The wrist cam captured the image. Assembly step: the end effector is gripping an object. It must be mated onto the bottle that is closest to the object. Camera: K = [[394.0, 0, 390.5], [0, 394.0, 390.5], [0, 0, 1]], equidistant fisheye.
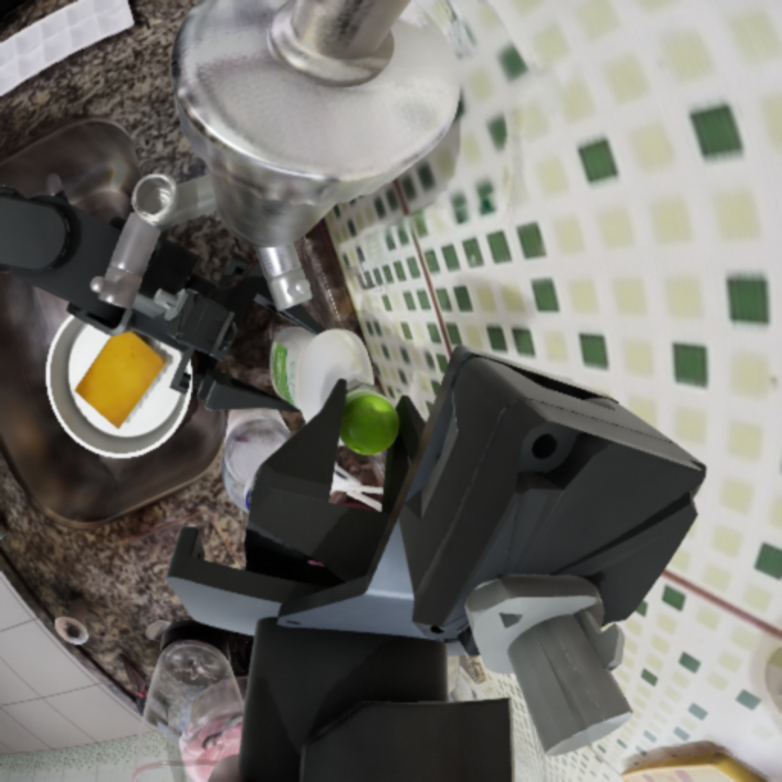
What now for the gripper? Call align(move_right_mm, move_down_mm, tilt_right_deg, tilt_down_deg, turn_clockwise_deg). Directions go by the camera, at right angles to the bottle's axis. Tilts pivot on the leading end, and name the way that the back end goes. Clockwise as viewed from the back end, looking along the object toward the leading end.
align(5.0, -4.2, 12, 6, 0)
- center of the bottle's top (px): (364, 403)
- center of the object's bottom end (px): (362, 417)
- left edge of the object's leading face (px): (334, 419)
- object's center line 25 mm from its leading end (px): (369, 425)
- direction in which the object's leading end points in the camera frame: [-0.19, -0.07, 0.98]
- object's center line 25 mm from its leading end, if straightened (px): (382, 431)
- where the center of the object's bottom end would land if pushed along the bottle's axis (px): (354, 412)
